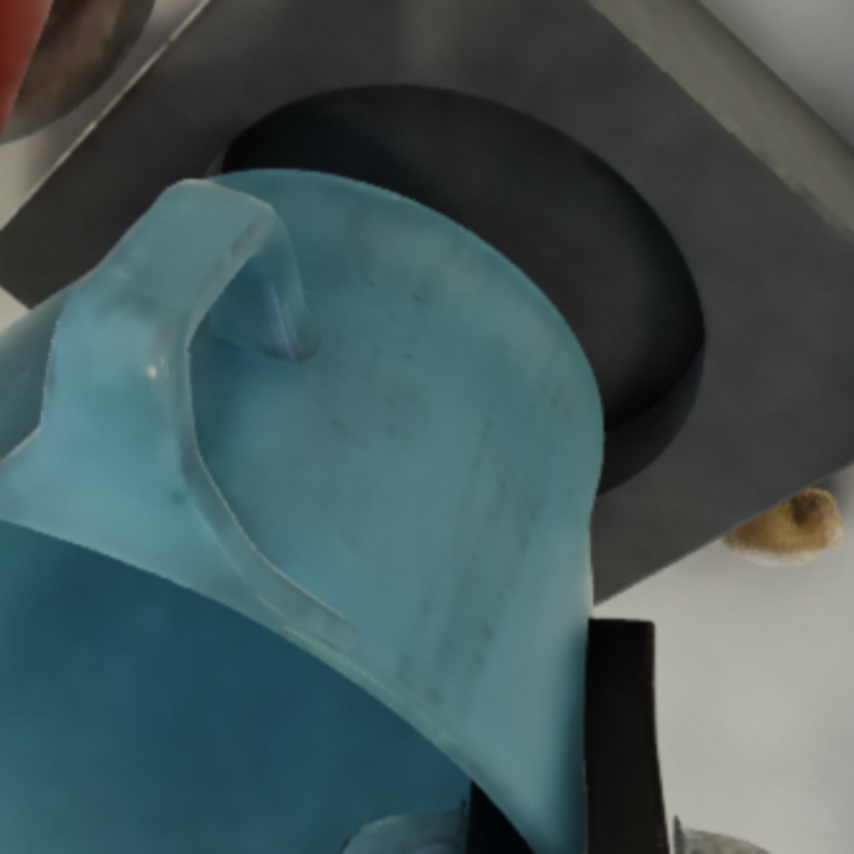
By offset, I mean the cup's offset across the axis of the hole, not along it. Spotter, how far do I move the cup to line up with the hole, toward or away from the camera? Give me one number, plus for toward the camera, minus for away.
+3.7 mm

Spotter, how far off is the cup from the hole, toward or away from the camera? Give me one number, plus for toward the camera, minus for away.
-3.7 mm

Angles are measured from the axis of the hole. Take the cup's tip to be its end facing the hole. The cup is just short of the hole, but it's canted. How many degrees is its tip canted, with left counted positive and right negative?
-2°

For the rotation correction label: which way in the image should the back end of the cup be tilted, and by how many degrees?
Right, 2°

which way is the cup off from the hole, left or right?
left

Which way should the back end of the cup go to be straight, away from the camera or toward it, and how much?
Toward the camera, 8 degrees.

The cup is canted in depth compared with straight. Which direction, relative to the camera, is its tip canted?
Toward the camera
